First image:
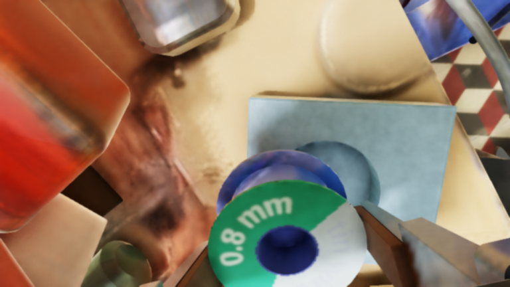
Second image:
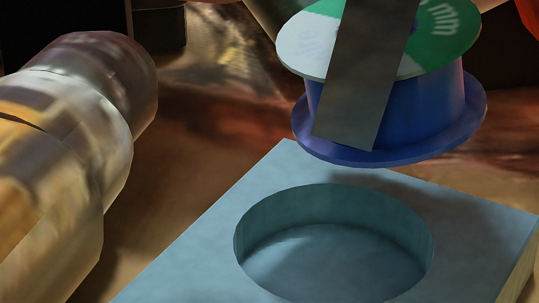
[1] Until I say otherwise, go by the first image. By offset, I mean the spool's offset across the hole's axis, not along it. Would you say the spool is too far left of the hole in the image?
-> Yes
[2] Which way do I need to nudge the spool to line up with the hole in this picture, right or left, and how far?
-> Right, 22 mm
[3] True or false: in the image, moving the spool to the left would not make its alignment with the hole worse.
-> False
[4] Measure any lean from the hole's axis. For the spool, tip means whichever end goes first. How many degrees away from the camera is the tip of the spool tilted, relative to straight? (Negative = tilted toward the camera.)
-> -9.6°
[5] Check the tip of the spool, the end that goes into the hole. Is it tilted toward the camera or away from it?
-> Toward the camera
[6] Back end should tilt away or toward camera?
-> toward
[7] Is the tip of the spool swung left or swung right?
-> It's swung left.
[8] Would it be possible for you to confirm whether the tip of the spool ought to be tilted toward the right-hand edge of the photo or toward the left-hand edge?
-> It ought to be tilted toward the right-hand edge.
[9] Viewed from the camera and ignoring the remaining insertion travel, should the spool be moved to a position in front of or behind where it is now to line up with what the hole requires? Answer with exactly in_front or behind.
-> behind
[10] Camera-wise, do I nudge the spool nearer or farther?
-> farther
